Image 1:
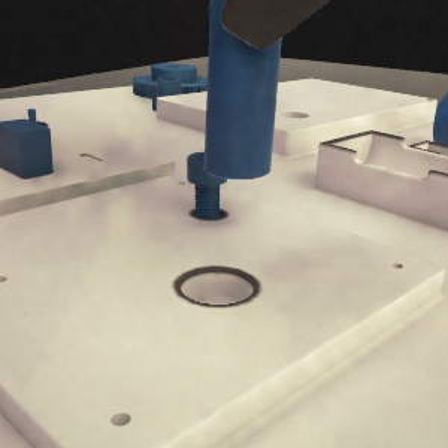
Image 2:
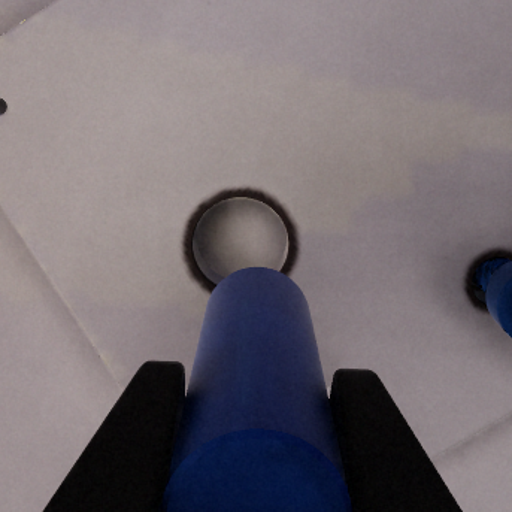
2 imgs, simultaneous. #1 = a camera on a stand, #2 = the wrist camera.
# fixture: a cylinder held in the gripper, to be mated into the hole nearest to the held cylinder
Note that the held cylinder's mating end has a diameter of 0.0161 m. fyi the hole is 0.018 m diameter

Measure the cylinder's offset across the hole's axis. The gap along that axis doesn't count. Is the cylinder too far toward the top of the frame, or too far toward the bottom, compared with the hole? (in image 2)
Too far toward the bottom
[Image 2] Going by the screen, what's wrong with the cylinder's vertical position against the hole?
It's low
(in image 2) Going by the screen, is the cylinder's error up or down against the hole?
The error is down on the screen.
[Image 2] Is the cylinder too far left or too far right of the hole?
right
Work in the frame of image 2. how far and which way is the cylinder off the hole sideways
3 mm right
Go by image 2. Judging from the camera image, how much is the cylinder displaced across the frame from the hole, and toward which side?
3 mm toward the right
